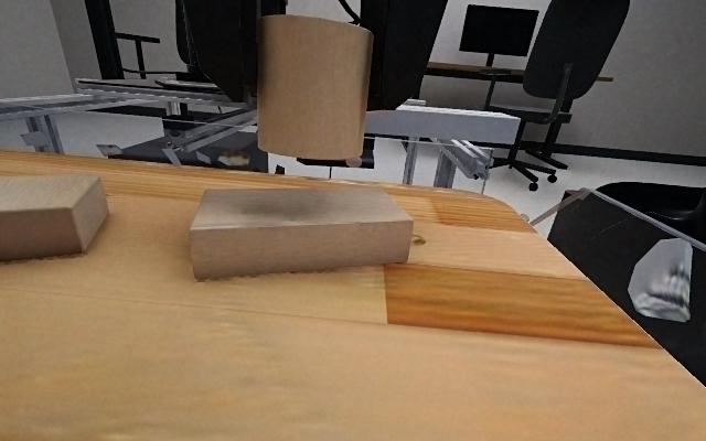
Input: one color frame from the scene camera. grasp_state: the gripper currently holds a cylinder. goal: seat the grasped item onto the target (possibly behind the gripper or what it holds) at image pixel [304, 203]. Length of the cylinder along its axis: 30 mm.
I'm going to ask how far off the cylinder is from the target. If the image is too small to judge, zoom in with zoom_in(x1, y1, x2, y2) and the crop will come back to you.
zoom_in(0, 0, 420, 420)
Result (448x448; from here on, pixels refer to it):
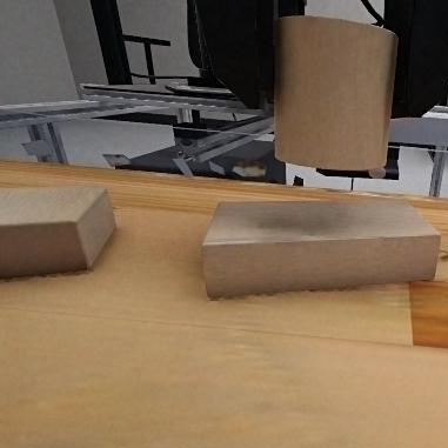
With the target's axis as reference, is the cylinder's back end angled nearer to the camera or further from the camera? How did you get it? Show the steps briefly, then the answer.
If it were straight, the cylinder would be seen about 77° from end-on
It's seen about 81° from end-on
Its back end leans 81 - 77 = 4° further from the camera, so its bottom points nearer to the camera
So: Further
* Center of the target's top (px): [325, 216]
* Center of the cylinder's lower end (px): [331, 159]
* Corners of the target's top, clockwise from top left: [217, 201], [406, 198], [443, 234], [199, 244]
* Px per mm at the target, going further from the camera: 1.3
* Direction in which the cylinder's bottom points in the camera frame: [-0.09, 0.93, 0.35]
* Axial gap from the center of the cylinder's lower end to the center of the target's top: 16.3 mm
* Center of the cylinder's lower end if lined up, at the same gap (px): [326, 160]
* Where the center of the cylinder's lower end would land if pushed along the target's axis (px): [330, 216]
